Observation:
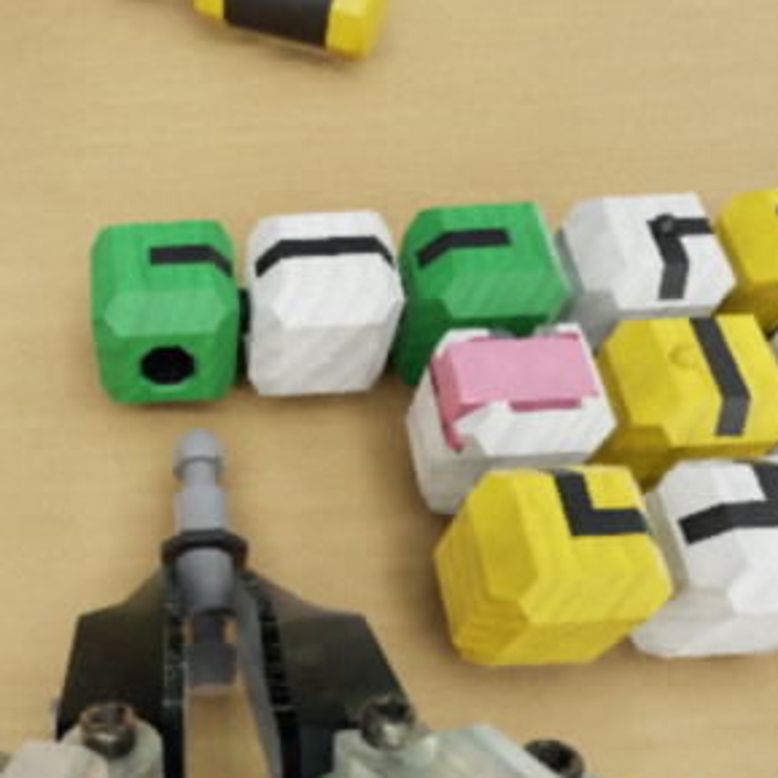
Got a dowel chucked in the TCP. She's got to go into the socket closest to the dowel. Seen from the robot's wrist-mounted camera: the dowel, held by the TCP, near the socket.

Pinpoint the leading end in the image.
[197, 440]
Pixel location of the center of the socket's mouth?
[167, 368]
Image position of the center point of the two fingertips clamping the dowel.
[201, 585]
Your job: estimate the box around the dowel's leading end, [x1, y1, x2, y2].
[175, 426, 219, 454]
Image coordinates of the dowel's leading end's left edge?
[175, 442]
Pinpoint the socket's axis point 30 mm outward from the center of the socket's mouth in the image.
[173, 495]
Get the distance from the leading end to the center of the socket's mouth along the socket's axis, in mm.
16 mm
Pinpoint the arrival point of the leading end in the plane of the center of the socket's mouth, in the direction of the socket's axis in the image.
[193, 376]
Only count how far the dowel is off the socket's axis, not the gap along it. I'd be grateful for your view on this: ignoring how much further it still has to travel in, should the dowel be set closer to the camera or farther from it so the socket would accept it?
closer
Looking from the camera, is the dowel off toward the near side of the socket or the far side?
Far side
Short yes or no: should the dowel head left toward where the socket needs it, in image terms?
Yes
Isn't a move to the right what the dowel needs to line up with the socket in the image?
No
